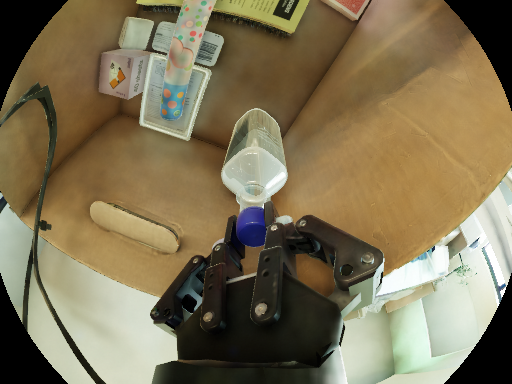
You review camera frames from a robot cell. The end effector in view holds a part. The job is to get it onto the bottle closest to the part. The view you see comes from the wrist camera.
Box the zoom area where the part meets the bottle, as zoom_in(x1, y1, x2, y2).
zoom_in(200, 180, 300, 280)
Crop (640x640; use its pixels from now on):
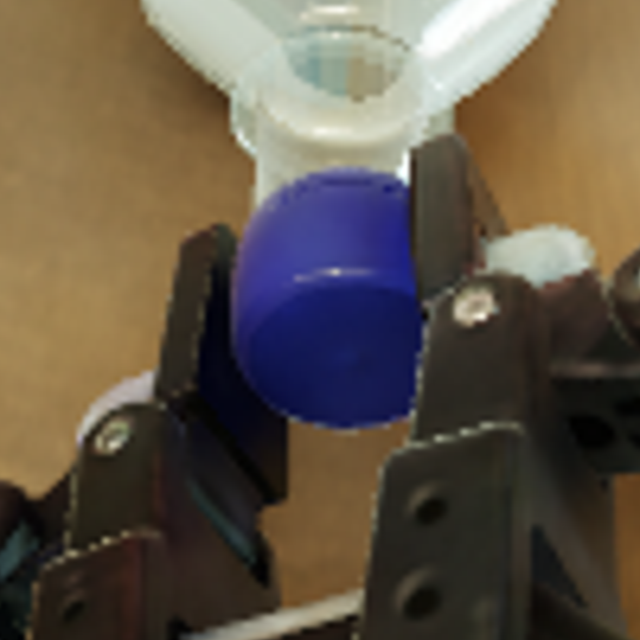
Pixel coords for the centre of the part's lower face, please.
[345, 247]
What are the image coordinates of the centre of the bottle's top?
[335, 211]
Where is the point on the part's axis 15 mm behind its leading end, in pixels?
[349, 322]
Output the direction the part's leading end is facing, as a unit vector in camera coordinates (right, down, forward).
[-0.04, -0.53, 0.85]
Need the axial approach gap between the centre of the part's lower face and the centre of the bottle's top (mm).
6.2
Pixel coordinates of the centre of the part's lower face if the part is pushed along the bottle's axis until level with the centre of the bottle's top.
[347, 212]
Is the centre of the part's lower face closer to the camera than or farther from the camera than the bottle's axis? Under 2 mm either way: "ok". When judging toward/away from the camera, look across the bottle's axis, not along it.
ok
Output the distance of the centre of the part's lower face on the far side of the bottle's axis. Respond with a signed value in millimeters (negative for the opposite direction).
0.1
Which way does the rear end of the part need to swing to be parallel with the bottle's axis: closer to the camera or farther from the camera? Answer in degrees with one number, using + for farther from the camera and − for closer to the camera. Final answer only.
13
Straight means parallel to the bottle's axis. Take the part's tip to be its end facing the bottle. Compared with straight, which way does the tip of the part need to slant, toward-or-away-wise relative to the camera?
Toward the camera
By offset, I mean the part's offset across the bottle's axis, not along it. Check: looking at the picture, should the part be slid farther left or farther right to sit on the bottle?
Farther left
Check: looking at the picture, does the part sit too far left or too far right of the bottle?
Too far right
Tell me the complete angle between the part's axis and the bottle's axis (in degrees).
13
